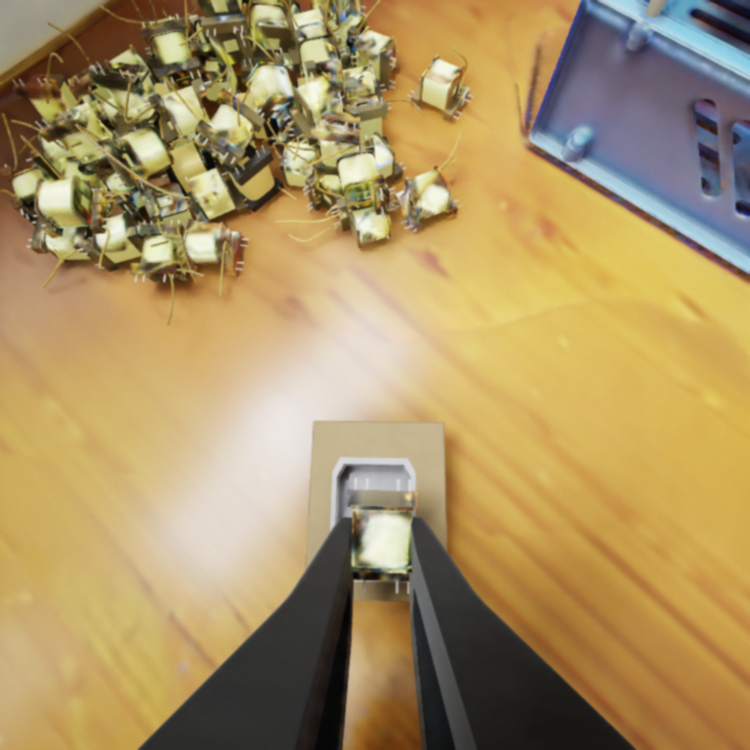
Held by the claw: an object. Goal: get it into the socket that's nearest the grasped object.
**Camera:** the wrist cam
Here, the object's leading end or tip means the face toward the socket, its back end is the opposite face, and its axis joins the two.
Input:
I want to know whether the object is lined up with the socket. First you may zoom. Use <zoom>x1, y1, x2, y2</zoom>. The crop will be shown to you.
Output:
<zoom>260, 410, 480, 630</zoom>
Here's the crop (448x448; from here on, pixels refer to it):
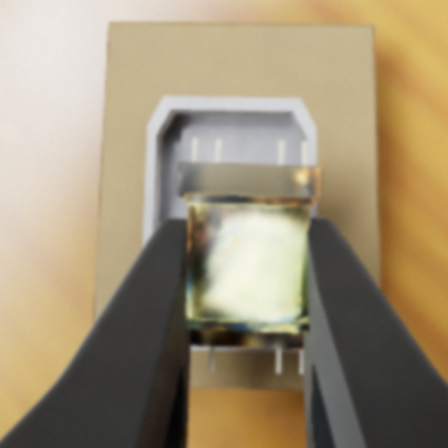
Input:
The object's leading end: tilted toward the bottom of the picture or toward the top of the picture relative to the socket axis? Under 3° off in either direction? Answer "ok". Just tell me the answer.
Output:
ok
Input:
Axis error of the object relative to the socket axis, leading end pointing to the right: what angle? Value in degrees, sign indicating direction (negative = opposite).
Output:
0
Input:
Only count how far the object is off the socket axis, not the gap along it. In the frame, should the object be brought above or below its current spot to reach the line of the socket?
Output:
Above
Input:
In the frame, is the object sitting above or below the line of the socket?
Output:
Below
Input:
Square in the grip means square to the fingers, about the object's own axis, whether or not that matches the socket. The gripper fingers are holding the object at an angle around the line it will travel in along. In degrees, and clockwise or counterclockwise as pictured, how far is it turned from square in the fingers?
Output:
2 degrees, clockwise
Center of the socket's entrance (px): (230, 219)
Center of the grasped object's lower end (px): (247, 250)
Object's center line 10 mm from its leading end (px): (247, 258)
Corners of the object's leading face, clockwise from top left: (181, 138), (319, 142), (318, 370), (171, 365)
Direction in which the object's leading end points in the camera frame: [0.01, 0.25, 0.97]
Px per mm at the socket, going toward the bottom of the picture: 7.3
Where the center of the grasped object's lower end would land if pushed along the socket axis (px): (248, 240)
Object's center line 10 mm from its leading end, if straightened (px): (247, 256)
